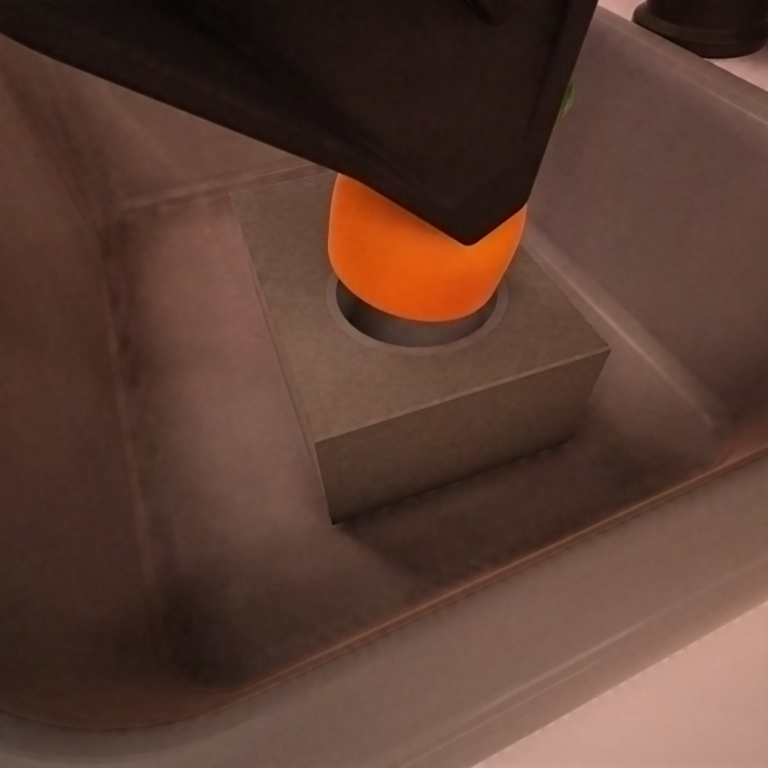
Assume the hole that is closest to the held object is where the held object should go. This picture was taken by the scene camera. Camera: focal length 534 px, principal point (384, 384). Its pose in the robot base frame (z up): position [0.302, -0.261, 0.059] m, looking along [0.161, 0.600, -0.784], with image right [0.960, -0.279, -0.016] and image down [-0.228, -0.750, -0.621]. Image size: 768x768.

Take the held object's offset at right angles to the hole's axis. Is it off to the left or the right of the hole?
left
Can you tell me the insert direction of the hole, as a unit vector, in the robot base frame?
[0.00, 0.00, -1.00]
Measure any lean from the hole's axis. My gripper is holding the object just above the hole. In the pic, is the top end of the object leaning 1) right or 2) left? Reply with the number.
1
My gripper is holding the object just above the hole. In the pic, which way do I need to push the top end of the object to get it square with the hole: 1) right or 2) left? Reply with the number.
2
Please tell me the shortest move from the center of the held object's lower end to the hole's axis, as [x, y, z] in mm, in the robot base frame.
[2.1, 3.9, 0.0]
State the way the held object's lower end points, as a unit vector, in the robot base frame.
[-0.16, 0.13, -0.98]
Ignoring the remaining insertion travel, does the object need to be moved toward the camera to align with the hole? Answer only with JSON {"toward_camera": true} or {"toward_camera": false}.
{"toward_camera": false}
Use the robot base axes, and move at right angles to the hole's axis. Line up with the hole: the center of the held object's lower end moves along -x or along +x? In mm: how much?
2 mm +x
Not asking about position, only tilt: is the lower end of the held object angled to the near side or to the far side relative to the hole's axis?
Far side
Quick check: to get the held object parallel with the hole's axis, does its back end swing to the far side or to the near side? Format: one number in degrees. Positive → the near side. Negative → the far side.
-4
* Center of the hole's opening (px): (416, 287)
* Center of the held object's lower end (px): (414, 256)
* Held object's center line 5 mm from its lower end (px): (419, 238)
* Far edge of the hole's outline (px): (417, 238)
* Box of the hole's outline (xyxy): [335, 238, 497, 346]
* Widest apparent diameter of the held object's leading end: 173 px
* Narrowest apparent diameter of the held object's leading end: 118 px
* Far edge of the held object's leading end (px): (417, 201)
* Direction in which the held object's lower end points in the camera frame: [-0.17, 0.55, 0.82]
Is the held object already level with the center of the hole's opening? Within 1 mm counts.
No
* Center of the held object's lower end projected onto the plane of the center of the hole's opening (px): (412, 300)
